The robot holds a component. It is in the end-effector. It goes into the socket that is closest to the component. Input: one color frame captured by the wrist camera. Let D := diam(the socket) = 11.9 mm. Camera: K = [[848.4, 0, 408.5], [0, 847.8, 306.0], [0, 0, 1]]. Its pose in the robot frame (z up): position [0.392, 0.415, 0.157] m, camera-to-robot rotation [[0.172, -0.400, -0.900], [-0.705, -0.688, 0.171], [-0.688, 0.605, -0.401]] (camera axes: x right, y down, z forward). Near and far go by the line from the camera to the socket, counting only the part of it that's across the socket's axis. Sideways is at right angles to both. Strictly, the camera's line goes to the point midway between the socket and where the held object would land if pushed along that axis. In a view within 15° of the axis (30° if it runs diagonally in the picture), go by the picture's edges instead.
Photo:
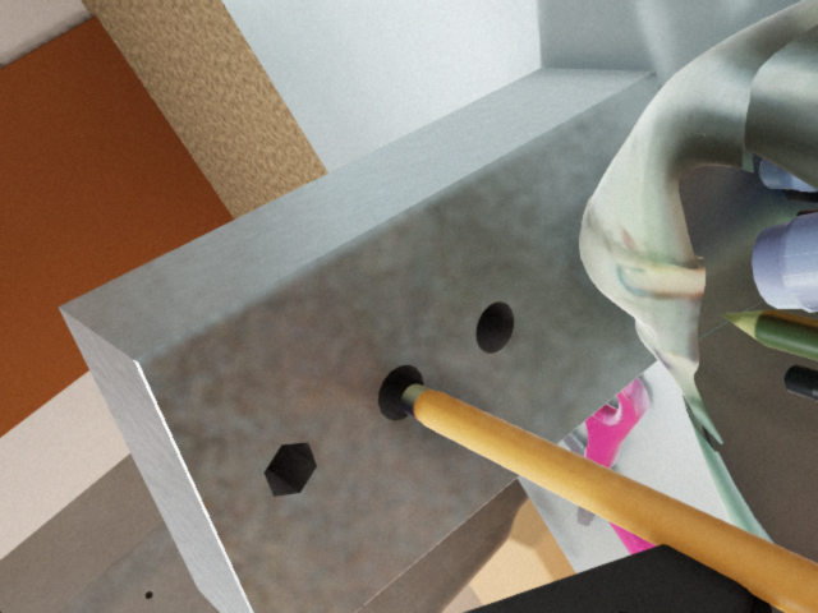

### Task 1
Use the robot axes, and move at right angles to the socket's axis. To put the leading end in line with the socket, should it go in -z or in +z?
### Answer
+z
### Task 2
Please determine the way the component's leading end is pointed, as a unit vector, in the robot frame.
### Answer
[-0.72, 0.69, -0.03]
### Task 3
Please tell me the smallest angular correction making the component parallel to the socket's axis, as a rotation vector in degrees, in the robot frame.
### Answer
[1, 1, -3]
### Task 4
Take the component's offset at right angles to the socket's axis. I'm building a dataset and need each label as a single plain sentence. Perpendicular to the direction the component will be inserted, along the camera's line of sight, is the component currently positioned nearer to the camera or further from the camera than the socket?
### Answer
It is positioned further from the camera.
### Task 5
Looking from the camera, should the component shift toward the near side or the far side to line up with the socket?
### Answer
Near side
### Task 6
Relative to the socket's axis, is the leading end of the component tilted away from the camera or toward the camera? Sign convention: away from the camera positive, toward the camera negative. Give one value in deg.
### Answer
4
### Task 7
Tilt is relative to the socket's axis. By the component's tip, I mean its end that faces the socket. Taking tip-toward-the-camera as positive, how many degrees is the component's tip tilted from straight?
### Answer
-4 degrees
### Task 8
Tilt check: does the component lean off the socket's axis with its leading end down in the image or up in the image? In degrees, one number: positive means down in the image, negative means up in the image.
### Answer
0
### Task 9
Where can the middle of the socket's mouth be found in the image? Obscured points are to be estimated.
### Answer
(401, 393)
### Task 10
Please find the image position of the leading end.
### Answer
(410, 397)
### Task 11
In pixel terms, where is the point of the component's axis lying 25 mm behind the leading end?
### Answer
(491, 436)
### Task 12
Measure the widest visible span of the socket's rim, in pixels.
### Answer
58
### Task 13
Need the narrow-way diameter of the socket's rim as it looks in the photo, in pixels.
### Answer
41
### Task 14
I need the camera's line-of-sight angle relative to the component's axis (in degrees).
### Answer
41
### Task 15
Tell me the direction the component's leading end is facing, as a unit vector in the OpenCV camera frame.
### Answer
[-0.59, -0.21, 0.78]
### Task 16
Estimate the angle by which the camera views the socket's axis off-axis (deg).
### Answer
44
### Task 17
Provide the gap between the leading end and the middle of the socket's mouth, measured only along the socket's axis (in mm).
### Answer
0.6
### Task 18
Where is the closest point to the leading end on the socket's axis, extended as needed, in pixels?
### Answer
(403, 393)
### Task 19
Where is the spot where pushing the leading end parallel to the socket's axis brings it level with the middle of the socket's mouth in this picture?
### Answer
(408, 396)
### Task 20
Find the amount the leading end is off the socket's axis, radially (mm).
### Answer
2.3
